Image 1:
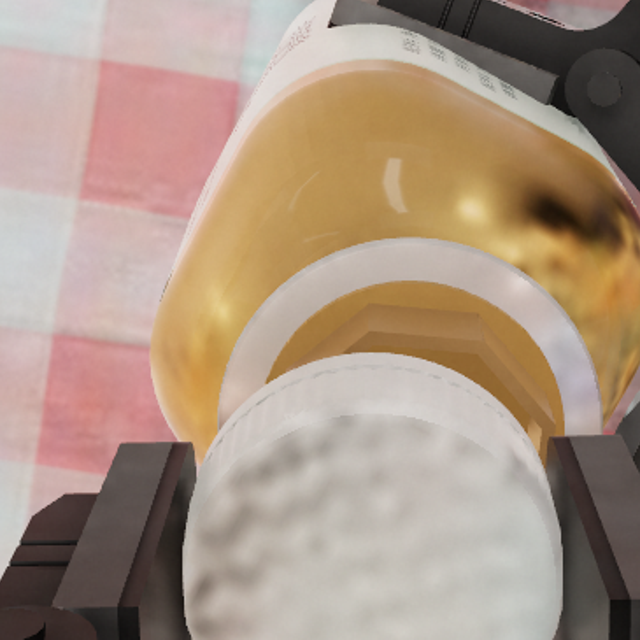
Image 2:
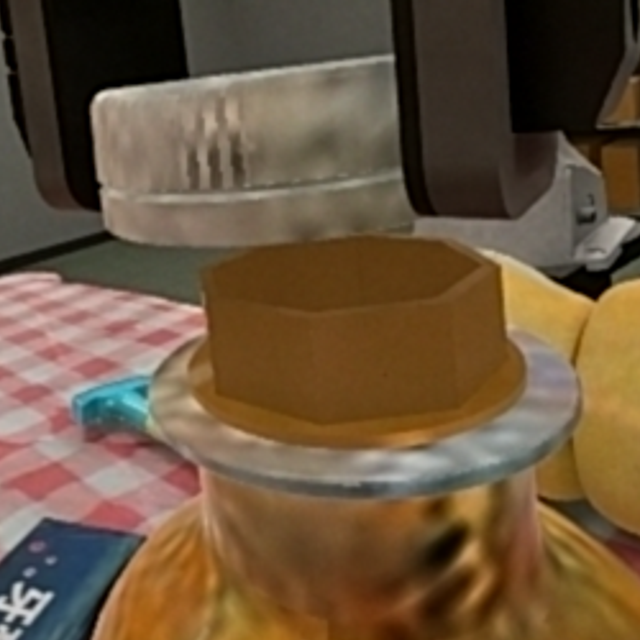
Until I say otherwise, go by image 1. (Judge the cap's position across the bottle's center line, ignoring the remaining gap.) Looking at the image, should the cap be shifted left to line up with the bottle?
No
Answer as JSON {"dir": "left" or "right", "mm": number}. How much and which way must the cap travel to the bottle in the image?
{"dir": "right", "mm": 4}
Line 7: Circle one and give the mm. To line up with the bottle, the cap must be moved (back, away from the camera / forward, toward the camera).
Forward, toward the camera, 3 mm
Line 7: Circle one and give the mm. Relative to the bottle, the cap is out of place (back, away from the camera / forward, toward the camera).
Back, away from the camera, 3 mm
